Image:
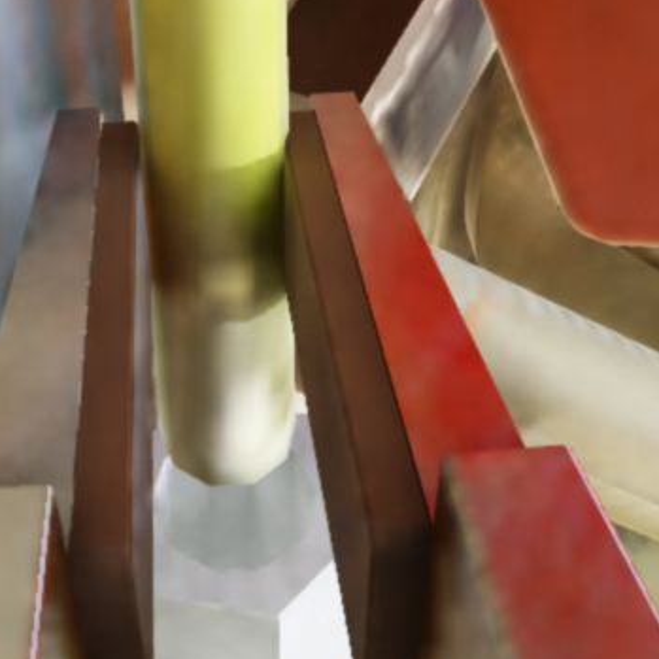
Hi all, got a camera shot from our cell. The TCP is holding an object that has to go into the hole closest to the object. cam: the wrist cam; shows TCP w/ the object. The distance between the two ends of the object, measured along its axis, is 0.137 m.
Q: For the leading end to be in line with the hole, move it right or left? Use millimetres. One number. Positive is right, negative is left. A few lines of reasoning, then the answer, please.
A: Leading end at (227, 426), hole at (233, 495)
Gap along the axis ≈ 15.7 mm
Pushed straight in, it lands at (232, 516)
Its miss has a component of 2.4 px left
Scale that way ≈ 8.58 px/mm
Offset = 2.4 / 8.58 = 0.3 mm
So: +0.3

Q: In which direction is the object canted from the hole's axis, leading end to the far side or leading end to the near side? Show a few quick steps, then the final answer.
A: Leading end at (227, 426)
30 mm back along its center line: (217, 208)
If it were straight, that would be at (217, 198)
The difference has a component of 9.5 px to the near side
At about 6.88 px/mm, that's 9.5 / 6.88 = 1.4 mm
Its rear end leans asin(1.4 / 30) = 3° that way, so its leading end points to the far side
So: far side

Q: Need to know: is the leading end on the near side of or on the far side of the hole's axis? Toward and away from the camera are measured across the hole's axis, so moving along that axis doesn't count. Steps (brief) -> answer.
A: Leading end at (227, 426), hole at (233, 495)
Gap along the axis ≈ 15.7 mm
Pushed straight in, it lands at (232, 516)
Its miss has a component of 20.7 px to the near side
Scale that way ≈ 7.04 px/mm
Offset = 20.7 / 7.04 = 2.9 mm
So: near side

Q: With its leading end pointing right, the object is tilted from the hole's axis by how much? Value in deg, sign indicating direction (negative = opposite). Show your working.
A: Leading end at (227, 426)
30 mm back along its center line: (217, 208)
If it were straight, that would be at (217, 198)
The difference has a component of 0.2 px right
At about 11.49 px/mm, that's 0.2 / 11.49 = 0.0 mm
Its rear end leans asin(0.0 / 30) = 0° that way
So: 0
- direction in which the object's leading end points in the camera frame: [0.02, 0.74, 0.68]
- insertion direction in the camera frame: [0.02, 0.77, 0.64]
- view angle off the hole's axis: 37 degrees
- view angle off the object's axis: 39 degrees
